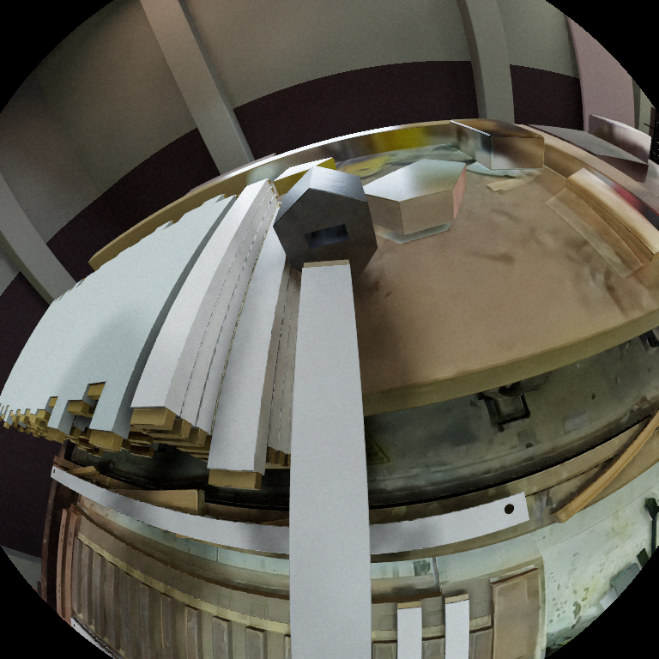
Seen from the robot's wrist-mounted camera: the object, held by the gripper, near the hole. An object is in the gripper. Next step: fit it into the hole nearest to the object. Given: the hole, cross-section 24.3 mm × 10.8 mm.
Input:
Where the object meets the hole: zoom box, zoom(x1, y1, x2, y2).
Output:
zoom(200, 160, 410, 370)
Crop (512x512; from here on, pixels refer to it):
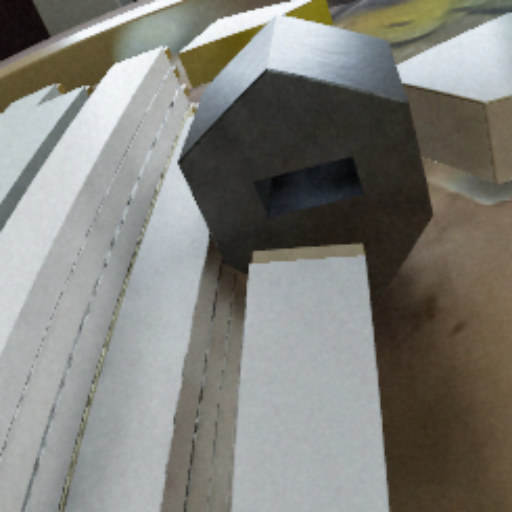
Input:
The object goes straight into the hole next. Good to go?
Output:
No. Swing the object's rear end 4° nearer to the camera, pivoting on its leading end. Roll it 11° anticlockwise, as seen from its rear end. Then guide it straight in.
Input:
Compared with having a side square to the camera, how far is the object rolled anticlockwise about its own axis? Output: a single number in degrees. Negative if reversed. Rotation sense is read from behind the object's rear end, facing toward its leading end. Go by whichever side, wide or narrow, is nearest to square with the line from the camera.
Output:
5
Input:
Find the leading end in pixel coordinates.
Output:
[308, 255]
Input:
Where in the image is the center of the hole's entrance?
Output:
[308, 187]
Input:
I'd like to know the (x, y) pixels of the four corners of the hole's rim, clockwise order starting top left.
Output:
[253, 182], [352, 156], [363, 194], [267, 218]
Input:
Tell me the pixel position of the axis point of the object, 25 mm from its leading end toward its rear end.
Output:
[309, 344]
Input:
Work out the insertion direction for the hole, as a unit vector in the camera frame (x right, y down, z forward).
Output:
[-0.01, -0.76, 0.65]
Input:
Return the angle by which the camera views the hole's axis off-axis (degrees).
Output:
30
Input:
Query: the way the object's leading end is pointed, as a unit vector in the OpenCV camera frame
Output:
[-0.01, -0.80, 0.60]
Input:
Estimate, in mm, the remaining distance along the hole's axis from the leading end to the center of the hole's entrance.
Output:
27.6 mm
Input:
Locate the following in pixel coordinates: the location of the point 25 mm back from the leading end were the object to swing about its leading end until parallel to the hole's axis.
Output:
[308, 337]
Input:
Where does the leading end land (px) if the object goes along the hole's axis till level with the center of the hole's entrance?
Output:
[309, 188]
